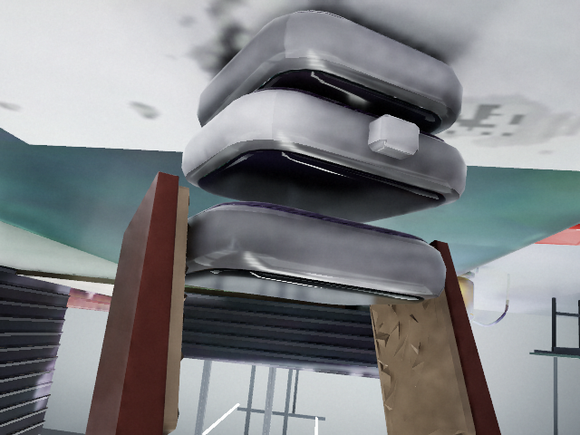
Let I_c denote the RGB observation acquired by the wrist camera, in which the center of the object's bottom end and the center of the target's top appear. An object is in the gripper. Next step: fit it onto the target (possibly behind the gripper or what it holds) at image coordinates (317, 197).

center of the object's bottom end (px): (300, 224)
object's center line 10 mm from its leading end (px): (295, 272)
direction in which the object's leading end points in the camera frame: [0.10, -0.97, 0.22]
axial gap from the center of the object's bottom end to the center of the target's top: 5.7 mm
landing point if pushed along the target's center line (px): (302, 197)
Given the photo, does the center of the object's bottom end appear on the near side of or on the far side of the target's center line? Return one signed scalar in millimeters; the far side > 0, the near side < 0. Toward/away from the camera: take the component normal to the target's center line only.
1.5
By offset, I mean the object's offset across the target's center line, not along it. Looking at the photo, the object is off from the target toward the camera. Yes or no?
No
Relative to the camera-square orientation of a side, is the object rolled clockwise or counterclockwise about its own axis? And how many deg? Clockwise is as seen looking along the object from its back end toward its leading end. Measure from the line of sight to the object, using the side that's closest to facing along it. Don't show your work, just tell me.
28° clockwise
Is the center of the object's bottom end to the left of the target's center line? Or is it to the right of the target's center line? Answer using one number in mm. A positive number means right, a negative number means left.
-2.9
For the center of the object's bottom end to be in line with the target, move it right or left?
right
